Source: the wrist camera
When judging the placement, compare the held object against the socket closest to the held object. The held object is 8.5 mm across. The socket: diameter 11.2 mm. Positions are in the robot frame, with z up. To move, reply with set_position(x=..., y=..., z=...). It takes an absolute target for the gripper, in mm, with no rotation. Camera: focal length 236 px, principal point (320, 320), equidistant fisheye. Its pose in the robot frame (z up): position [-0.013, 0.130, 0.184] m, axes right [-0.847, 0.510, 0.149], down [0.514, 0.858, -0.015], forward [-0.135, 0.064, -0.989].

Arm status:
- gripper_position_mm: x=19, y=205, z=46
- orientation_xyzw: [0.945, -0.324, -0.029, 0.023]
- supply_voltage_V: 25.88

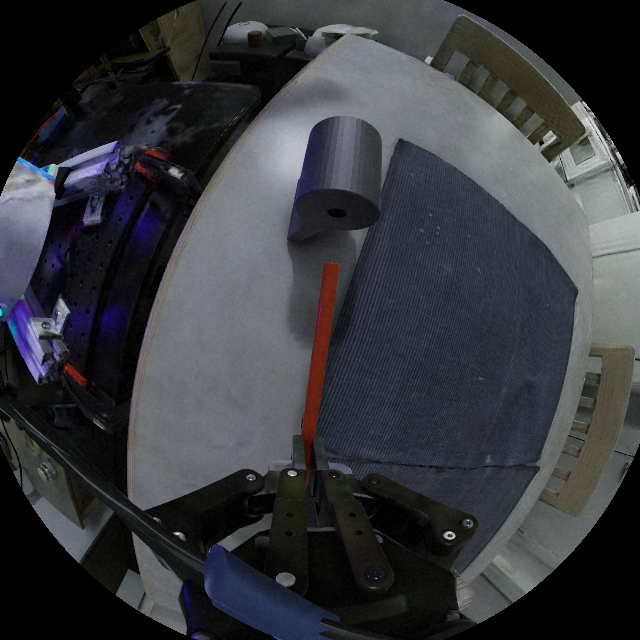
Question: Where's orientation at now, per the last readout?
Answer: [0.945, -0.324, -0.029, 0.023]

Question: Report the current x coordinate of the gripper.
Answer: 19

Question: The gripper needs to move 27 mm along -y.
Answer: set_position(x=19, y=178, z=46)
